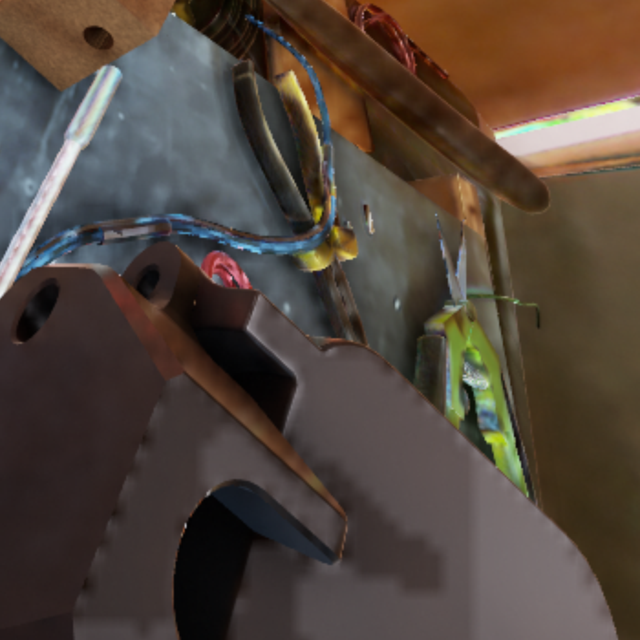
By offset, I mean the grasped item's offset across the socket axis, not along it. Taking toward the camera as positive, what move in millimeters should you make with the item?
5 mm

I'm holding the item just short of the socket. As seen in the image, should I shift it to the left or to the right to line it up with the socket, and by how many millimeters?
To the left, 11 mm

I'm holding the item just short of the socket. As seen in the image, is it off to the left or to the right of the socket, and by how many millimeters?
To the right, 11 mm

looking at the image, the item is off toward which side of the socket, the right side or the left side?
the right side
